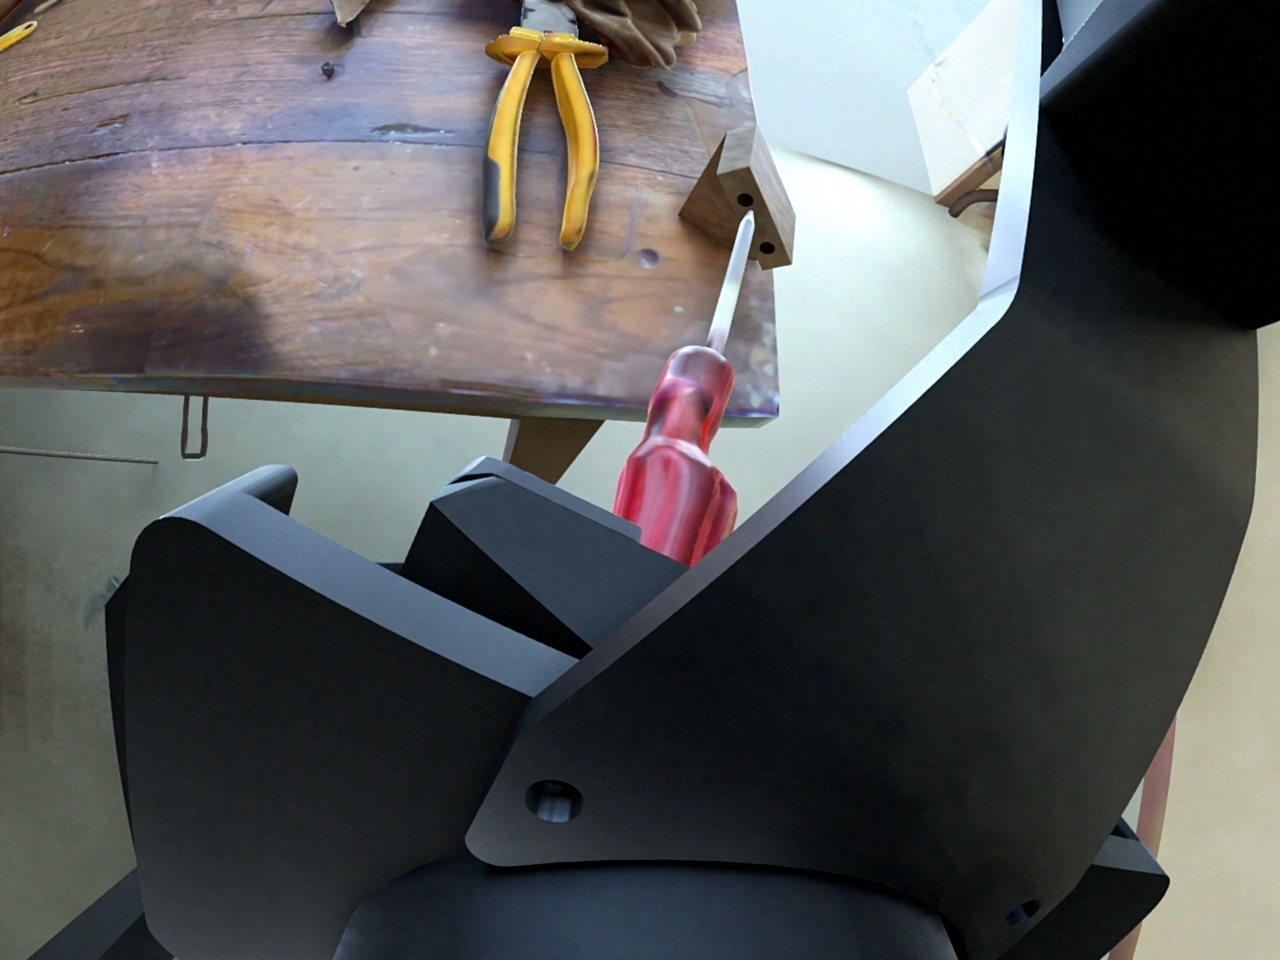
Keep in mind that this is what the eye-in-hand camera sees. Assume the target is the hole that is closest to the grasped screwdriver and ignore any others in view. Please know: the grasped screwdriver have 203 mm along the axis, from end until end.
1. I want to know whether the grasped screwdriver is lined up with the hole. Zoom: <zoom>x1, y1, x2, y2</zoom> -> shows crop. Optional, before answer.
<zoom>690, 160, 790, 260</zoom>
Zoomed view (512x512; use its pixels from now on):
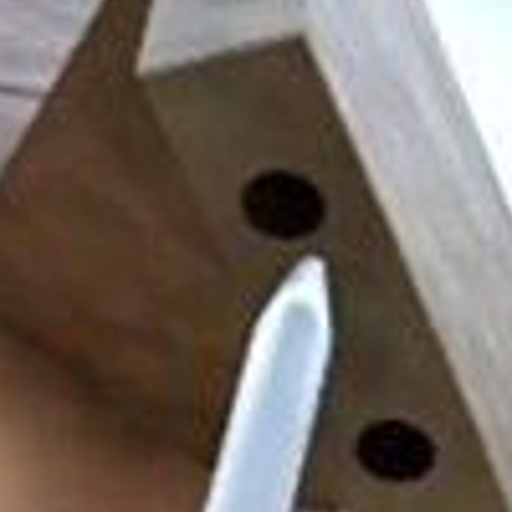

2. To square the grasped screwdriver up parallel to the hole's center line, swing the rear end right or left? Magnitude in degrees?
right, 3 degrees

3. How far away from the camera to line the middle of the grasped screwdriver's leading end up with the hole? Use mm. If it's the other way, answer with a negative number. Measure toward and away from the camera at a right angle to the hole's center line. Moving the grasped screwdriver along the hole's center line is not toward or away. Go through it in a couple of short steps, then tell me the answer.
Leading end at (311, 269), hole at (283, 205)
Gap along the axis ≈ 4.7 mm
Pushed straight in, it lands at (316, 236)
Its miss has a component of 24.3 px away from the camera
Scale that way ≈ 10.2 px/mm
Offset = 24.3 / 10.2 = 2.4 mm
Answer: -2.4

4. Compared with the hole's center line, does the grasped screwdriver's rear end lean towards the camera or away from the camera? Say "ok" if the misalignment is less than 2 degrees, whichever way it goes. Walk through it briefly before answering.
Leading end at (311, 269)
30 mm back along its center line: (254, 458)
If it were straight, that would be at (271, 505)
The difference has a component of 40.5 px towards the camera
At about 10.74 px/mm, that's 40.5 / 10.74 = 3.8 mm
Its rear end leans asin(3.8 / 30) = 7° that way, so its leading end points away from the camera
Answer: towards

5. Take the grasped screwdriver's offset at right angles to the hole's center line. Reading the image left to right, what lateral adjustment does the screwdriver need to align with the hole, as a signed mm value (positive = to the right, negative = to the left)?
-3.0 mm

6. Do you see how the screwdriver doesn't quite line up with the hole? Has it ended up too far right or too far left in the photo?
It's ended up too far right.

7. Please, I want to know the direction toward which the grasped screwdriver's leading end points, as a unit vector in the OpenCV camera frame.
[0.27, -0.77, 0.59]

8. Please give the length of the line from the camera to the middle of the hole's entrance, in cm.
26.3 cm

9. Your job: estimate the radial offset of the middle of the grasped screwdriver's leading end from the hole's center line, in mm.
3.8 mm
